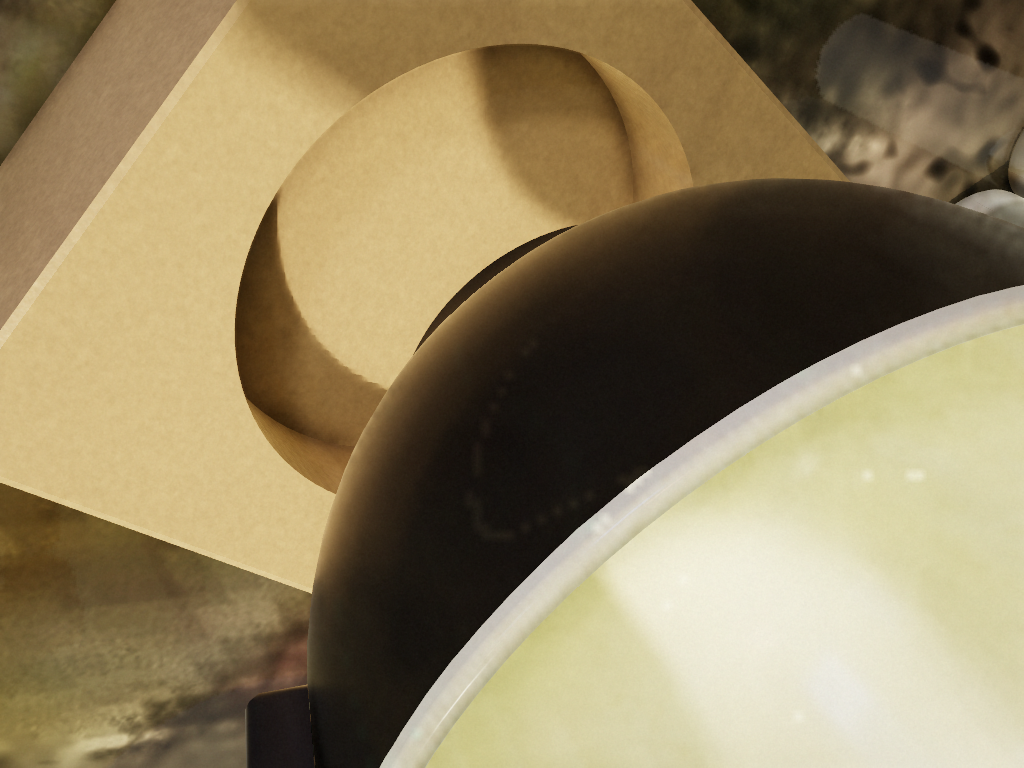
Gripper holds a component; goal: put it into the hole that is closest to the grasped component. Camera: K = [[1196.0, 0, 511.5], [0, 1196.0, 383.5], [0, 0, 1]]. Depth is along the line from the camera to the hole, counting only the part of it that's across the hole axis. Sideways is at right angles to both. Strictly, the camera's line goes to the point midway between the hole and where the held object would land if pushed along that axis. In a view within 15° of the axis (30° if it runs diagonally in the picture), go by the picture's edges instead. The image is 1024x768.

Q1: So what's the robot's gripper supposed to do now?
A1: Tilt the component's tail end 5° toward the top of the picture, pivoting on its leading end. Move the component 12 mm to the far side. Then slide it straight in.

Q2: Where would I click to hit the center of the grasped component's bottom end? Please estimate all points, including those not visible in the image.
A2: (563, 375)

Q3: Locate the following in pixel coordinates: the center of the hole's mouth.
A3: (485, 298)

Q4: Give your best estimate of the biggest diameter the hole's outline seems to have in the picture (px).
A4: 516 px

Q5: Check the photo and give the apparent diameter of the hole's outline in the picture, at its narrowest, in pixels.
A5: 400 px

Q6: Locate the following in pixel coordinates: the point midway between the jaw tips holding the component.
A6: (327, 746)

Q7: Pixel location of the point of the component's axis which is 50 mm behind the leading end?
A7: (757, 622)

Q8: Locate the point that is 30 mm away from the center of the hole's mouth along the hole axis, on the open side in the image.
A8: (572, 383)

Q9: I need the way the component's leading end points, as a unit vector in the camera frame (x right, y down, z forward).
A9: [-0.42, -0.58, 0.69]

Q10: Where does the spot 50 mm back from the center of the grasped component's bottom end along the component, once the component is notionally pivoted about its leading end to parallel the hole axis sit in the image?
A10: (781, 589)

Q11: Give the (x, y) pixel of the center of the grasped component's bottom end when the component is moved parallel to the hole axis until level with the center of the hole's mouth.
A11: (447, 261)

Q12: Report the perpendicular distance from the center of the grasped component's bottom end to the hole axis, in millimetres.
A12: 12 mm
